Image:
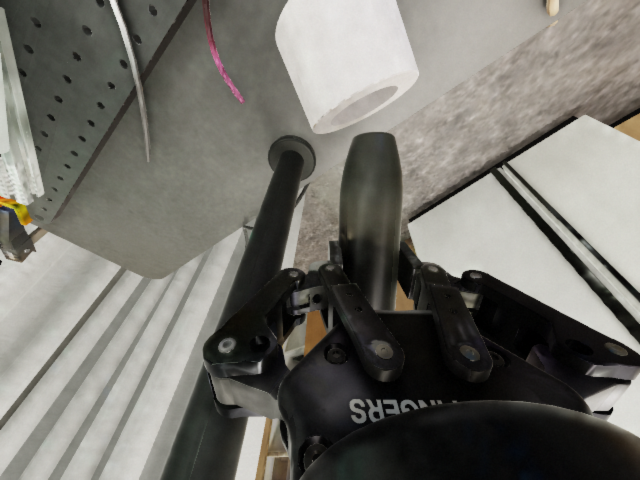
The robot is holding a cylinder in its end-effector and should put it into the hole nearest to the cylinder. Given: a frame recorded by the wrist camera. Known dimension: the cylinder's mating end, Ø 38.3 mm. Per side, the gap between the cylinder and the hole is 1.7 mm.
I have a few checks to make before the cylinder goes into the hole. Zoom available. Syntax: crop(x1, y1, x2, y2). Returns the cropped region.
crop(220, 0, 590, 370)
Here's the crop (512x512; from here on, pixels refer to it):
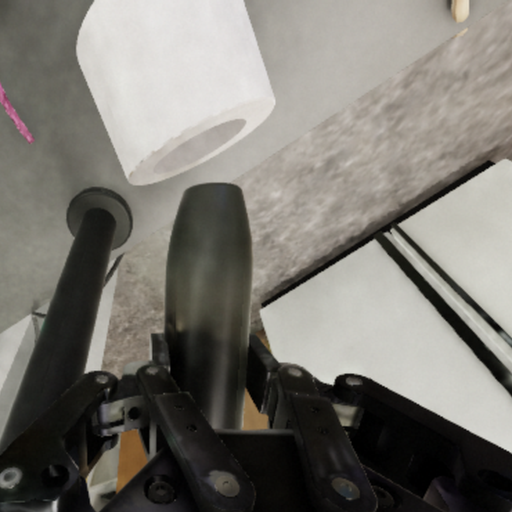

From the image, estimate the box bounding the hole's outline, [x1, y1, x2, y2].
[153, 118, 245, 173]

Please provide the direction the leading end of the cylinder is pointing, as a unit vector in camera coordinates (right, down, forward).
[0.01, -0.98, -0.17]

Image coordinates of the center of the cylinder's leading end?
(212, 188)

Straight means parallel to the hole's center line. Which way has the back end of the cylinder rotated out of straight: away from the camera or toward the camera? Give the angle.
Toward the camera, 8°

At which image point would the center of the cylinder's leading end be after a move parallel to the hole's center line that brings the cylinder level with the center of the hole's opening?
(197, 149)

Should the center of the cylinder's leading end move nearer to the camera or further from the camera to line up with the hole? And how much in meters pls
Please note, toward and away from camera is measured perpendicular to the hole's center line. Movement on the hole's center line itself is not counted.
Unclear from this view: probably between 0.009 m nearer and 0.002 m further. I'd look again from closer, or from another side.

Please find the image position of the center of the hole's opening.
(197, 149)

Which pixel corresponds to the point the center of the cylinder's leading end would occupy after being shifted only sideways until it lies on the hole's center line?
(212, 188)

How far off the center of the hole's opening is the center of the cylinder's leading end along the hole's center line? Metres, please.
0.017 m

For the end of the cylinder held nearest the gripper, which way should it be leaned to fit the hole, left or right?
right

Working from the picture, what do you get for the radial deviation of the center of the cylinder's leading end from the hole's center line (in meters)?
0.000 m
